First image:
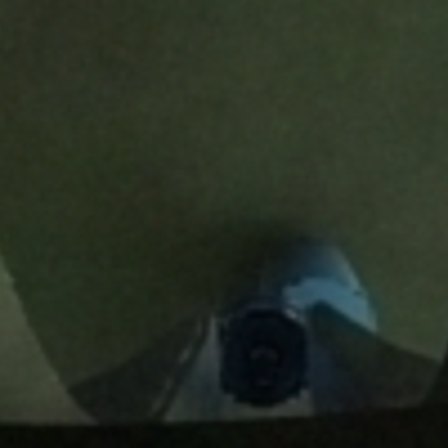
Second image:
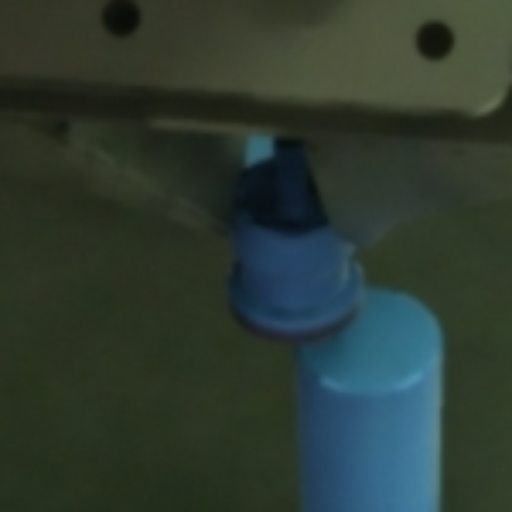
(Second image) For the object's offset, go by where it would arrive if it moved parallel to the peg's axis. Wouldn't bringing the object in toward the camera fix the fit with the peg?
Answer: Yes
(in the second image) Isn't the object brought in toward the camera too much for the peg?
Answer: No
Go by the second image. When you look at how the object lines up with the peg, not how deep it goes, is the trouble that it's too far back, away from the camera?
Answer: Yes
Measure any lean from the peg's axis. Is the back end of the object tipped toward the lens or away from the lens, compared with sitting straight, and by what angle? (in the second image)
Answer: Away from the lens, 2.7°
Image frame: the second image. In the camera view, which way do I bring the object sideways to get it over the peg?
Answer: To the right
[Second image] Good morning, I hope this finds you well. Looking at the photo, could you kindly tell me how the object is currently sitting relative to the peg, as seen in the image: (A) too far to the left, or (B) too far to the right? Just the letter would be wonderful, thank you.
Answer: A
